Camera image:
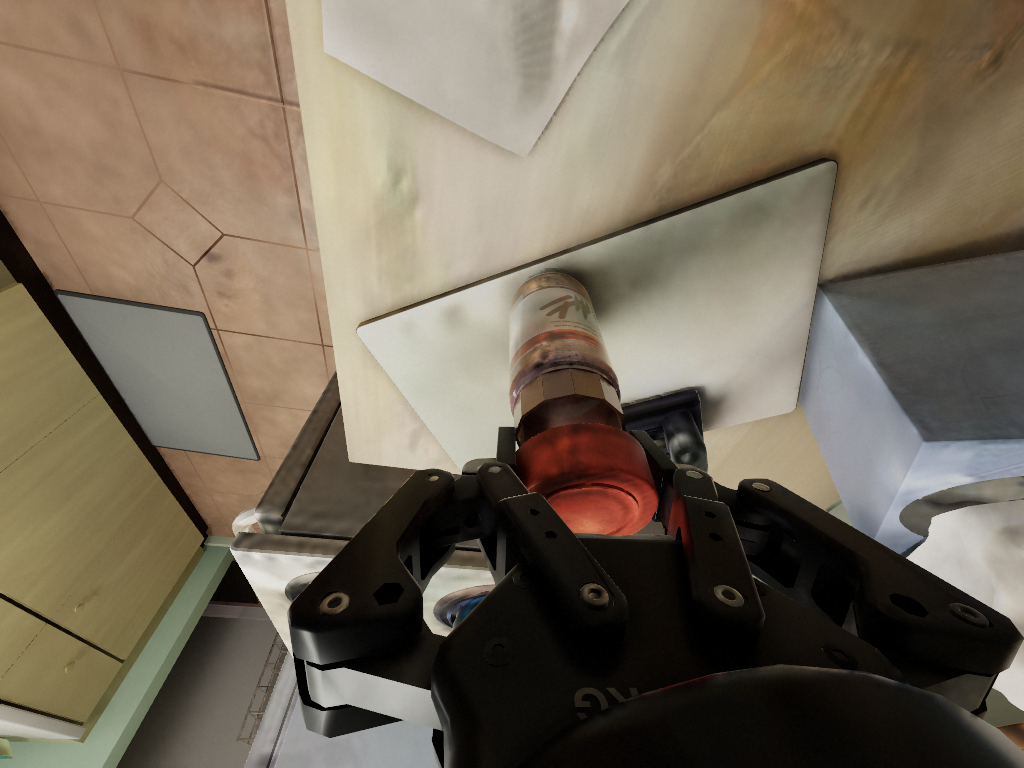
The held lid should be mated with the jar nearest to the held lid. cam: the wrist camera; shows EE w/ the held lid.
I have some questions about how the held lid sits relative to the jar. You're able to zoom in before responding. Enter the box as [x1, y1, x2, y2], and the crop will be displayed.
[490, 360, 690, 560]
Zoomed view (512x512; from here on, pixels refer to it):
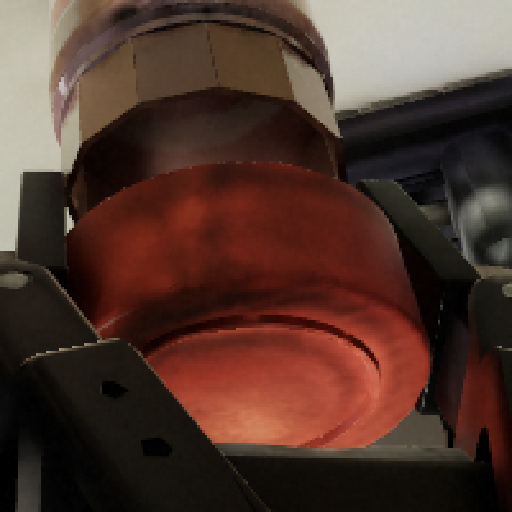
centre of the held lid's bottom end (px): (221, 281)
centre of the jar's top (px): (204, 193)
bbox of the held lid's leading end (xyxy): [47, 160, 398, 377]
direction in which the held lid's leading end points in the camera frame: [-0.01, -0.64, 0.77]
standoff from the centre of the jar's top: 16.6 mm
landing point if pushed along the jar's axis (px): (208, 202)
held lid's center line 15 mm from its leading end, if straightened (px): (235, 365)

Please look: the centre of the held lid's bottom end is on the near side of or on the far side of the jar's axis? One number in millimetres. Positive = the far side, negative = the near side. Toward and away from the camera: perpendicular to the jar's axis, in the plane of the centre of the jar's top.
2.4

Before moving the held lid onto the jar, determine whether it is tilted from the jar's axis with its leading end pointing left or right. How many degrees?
1° left

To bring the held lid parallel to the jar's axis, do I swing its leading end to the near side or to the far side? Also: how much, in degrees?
0°
